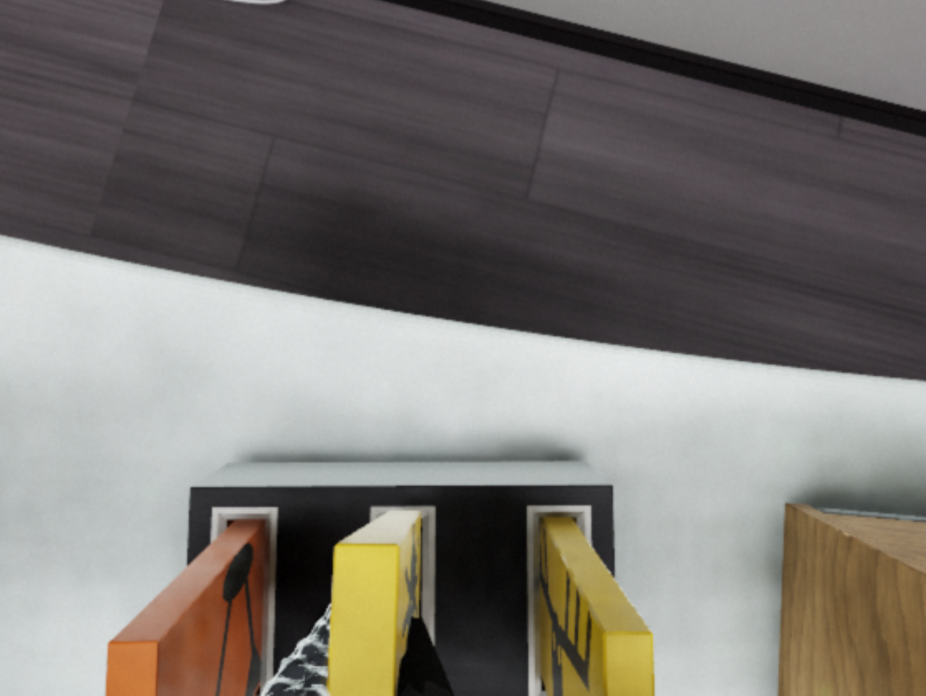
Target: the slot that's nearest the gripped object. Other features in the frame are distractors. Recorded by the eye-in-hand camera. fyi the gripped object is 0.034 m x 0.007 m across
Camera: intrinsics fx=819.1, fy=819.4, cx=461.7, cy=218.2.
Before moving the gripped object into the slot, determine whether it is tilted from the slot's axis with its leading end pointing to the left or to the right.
right
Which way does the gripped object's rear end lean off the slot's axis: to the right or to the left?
left
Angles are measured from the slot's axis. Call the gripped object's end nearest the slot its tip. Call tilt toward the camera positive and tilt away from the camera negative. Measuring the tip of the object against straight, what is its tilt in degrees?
-10°
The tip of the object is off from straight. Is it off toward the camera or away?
away
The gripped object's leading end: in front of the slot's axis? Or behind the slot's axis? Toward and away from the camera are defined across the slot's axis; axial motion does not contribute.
in front
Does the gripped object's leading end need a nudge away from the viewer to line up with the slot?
yes
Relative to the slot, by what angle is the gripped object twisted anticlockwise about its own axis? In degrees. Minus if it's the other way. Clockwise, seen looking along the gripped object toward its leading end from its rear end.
-1
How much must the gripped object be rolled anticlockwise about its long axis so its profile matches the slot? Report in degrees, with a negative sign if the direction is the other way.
1
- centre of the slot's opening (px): [401, 607]
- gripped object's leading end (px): [402, 597]
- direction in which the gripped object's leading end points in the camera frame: [-0.02, 0.30, 0.95]
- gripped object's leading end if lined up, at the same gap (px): [400, 616]
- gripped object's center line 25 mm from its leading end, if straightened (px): [396, 643]
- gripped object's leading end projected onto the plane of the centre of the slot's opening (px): [403, 588]
